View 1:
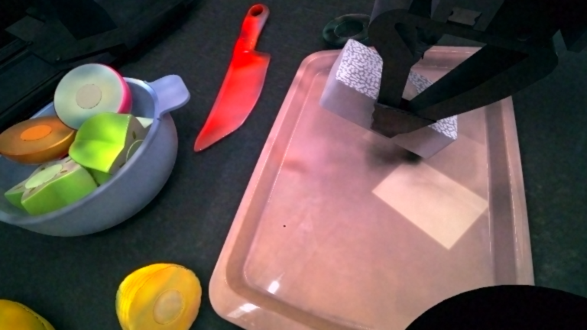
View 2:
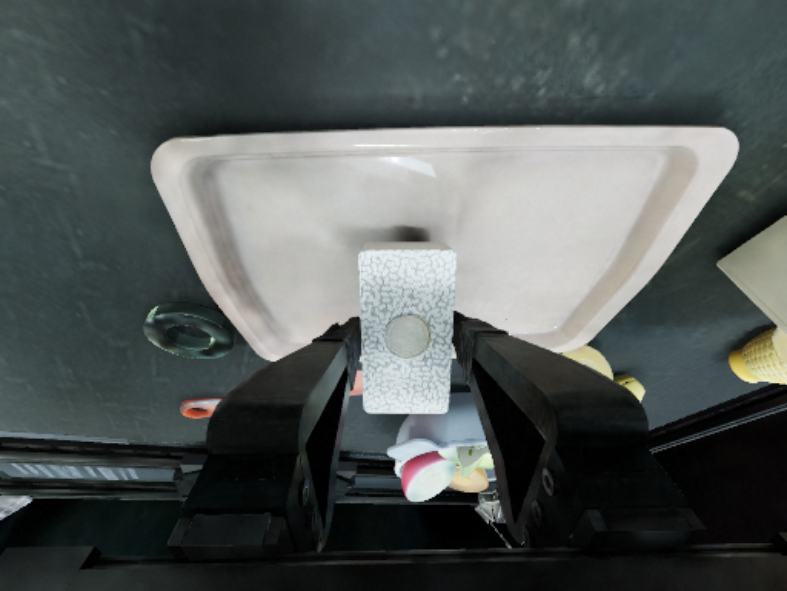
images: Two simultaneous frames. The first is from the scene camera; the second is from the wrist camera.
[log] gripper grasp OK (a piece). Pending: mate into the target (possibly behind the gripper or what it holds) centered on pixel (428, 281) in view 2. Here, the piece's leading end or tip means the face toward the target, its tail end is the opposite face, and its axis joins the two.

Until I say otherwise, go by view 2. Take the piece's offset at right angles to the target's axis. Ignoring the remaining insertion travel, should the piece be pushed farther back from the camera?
Yes.

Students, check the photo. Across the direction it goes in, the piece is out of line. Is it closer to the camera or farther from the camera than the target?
Closer

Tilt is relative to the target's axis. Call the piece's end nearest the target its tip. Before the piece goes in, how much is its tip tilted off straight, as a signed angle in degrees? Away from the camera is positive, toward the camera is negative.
+33°

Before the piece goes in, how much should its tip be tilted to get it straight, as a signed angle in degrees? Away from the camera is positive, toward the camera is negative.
-33°
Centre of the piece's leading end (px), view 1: [379, 111]
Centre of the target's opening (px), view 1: [375, 153]
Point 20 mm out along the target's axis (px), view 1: [374, 132]
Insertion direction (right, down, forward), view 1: [0.23, 0.58, 0.78]
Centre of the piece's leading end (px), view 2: [405, 319]
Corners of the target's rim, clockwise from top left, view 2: [147, 156], [722, 145], [571, 345], [263, 358]
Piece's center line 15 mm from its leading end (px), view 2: [406, 332]
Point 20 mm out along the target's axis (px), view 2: [432, 312]
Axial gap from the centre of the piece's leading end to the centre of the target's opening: 23.7 mm
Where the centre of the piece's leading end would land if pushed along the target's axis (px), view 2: [402, 281]
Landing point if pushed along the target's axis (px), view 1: [379, 137]

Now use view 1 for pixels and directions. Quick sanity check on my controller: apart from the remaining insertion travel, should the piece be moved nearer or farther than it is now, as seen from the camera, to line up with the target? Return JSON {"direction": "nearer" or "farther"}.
{"direction": "nearer"}

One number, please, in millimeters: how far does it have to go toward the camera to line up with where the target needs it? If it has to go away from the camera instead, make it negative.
+12.8 mm
